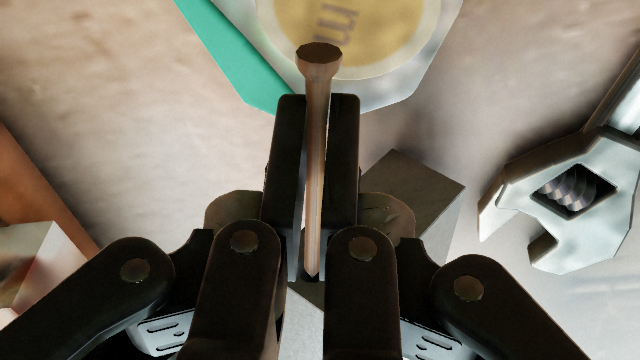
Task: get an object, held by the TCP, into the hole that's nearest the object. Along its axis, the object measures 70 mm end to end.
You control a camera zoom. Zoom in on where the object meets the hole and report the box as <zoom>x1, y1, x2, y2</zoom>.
<zoom>240, 200, 380, 340</zoom>
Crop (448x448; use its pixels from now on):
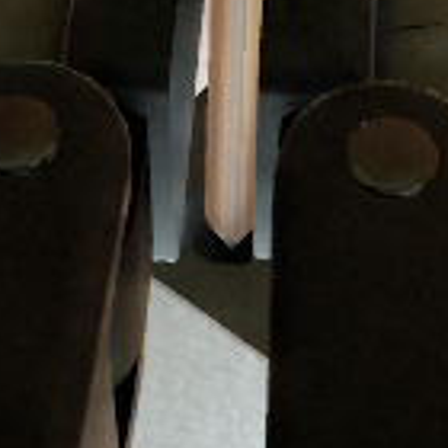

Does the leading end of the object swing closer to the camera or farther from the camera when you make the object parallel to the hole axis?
farther

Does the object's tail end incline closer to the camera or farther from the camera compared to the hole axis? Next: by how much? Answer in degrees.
farther, 6°

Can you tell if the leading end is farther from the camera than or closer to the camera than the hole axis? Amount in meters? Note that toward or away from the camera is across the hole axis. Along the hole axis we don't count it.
closer, 0.0034 m

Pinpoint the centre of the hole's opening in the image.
(231, 222)

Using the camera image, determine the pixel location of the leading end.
(230, 248)

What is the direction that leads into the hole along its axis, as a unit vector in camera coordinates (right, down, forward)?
[-0.02, 0.71, 0.70]

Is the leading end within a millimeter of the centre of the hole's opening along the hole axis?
yes

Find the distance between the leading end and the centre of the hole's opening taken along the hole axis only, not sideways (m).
0.0006 m

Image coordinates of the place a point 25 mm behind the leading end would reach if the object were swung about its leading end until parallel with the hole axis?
(235, 61)

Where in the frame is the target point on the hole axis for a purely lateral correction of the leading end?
(231, 217)

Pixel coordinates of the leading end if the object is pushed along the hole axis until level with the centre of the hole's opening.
(230, 252)
